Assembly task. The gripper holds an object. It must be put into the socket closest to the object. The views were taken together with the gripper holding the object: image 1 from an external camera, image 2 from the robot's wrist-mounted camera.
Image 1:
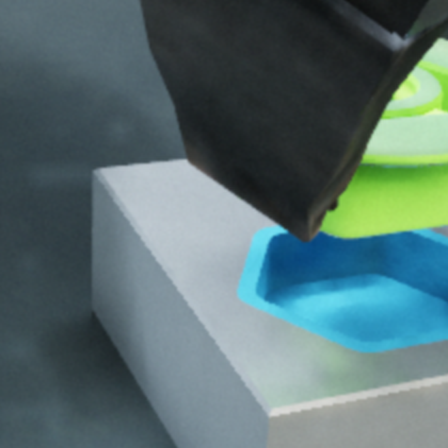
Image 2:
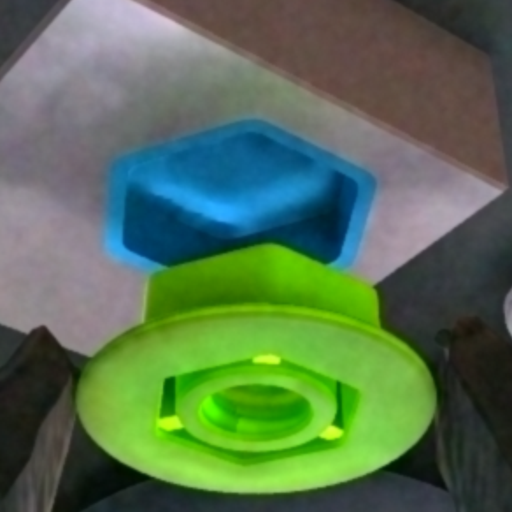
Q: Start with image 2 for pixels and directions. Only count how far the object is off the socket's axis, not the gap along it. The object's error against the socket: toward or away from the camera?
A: Away

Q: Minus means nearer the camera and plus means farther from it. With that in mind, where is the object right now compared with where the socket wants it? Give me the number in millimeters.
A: +2.7 mm

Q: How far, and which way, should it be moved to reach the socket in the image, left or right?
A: 1.9 mm left

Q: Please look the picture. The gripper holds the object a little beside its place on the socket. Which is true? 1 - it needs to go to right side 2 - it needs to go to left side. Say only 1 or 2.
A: 2
